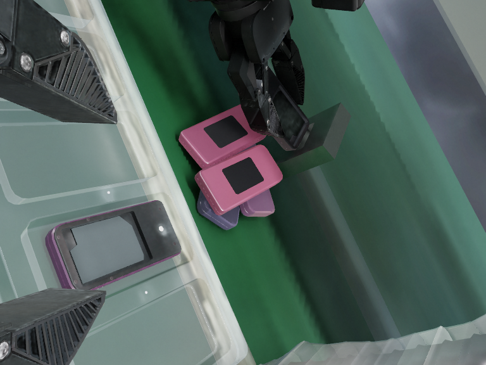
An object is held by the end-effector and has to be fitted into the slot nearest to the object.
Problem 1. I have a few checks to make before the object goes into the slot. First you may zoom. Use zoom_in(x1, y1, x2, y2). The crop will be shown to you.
zoom_in(210, 80, 340, 210)
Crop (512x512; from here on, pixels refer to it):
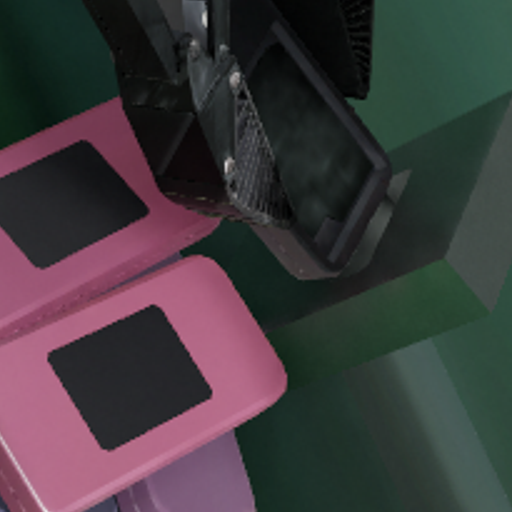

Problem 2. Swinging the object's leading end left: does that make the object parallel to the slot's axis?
no

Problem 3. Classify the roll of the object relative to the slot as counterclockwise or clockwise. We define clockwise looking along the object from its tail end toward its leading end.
clockwise

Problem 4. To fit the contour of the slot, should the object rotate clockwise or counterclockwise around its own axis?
counterclockwise

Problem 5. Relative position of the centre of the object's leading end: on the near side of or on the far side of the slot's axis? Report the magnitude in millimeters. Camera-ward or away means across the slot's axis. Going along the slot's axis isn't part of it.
Hard to tell from this view: probably between 10.0 mm to the near side and 0.0 mm. A closer look or another angle would help.

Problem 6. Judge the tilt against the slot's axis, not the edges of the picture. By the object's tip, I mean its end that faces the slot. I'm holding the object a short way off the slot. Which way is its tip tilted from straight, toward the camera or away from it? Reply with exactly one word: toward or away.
away

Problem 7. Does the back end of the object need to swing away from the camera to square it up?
Yes

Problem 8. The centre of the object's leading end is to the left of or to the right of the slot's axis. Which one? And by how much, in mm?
left, 6.0 mm
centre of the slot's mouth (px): [372, 224]
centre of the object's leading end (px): [353, 230]
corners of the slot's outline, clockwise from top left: [376, 183], [414, 165], [366, 268], [328, 285]
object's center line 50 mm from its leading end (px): [270, 125]
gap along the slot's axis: 4.1 mm
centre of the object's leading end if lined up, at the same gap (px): [364, 215]
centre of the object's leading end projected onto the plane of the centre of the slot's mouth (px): [361, 239]
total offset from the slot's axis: 7.3 mm
